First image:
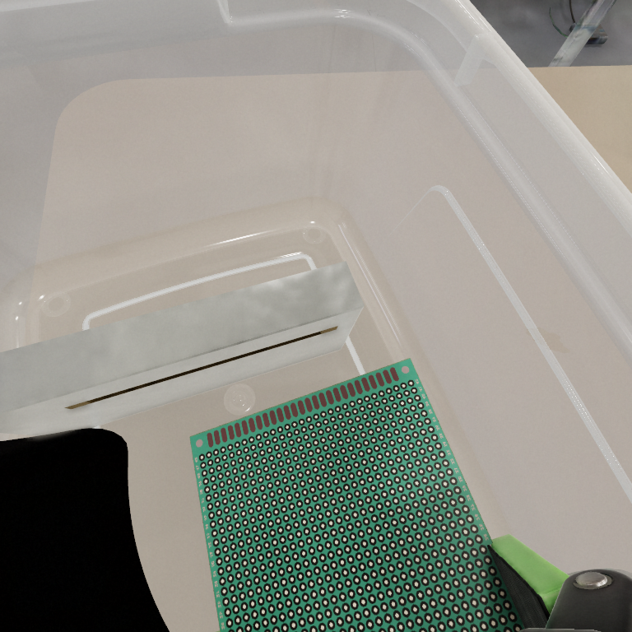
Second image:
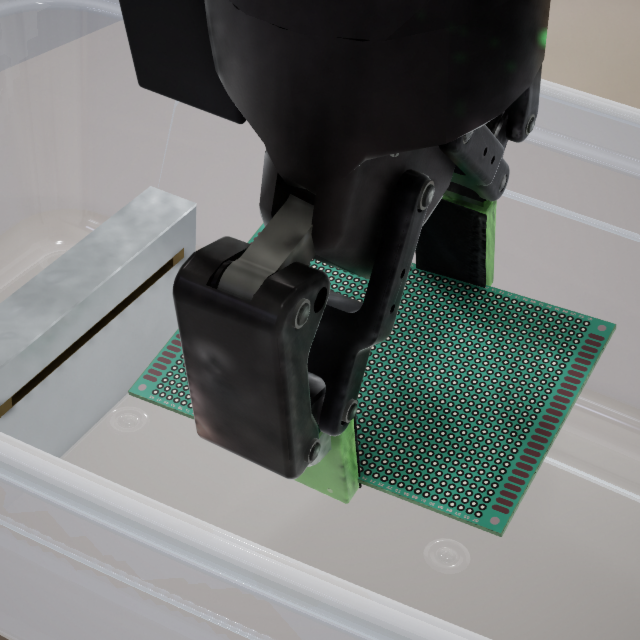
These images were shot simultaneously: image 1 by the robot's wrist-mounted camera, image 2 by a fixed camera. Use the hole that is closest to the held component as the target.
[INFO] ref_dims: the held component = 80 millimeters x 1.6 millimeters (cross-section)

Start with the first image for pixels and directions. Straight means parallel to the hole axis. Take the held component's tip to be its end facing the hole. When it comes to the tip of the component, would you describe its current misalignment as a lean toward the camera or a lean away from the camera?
Away

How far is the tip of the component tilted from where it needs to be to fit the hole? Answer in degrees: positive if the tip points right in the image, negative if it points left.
+1.8°

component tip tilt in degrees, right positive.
1.8

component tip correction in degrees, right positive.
-1.8

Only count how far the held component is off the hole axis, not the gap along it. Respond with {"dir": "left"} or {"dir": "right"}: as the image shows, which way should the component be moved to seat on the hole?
{"dir": "left"}

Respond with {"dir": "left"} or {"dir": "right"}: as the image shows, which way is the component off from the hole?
{"dir": "right"}
